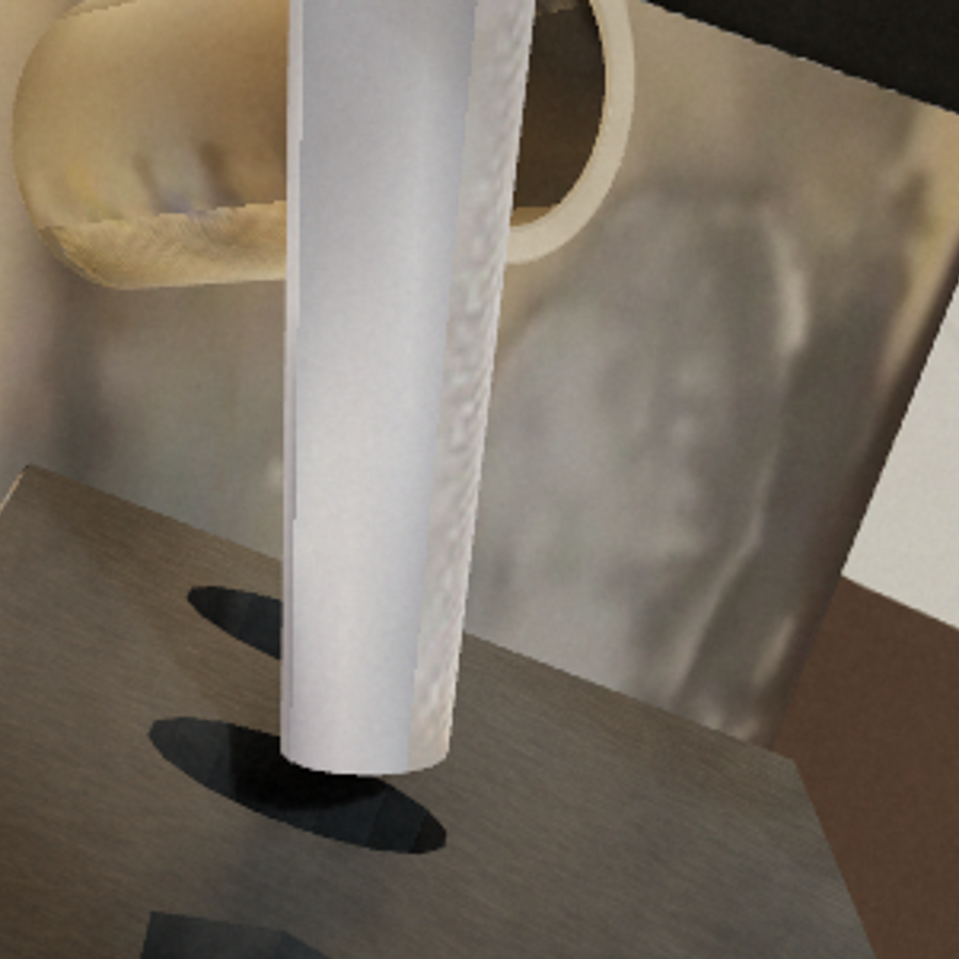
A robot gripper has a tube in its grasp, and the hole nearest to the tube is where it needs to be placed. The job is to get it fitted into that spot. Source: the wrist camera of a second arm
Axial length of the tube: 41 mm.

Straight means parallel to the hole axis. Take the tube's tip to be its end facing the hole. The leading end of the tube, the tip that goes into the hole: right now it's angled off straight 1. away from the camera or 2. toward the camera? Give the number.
1

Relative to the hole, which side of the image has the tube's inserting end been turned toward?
Right

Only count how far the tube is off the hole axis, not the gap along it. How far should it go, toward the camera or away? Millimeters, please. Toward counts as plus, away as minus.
-0.9 mm

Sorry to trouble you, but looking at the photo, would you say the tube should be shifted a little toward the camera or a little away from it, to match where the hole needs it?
away

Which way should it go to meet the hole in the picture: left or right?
Left

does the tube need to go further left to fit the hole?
yes
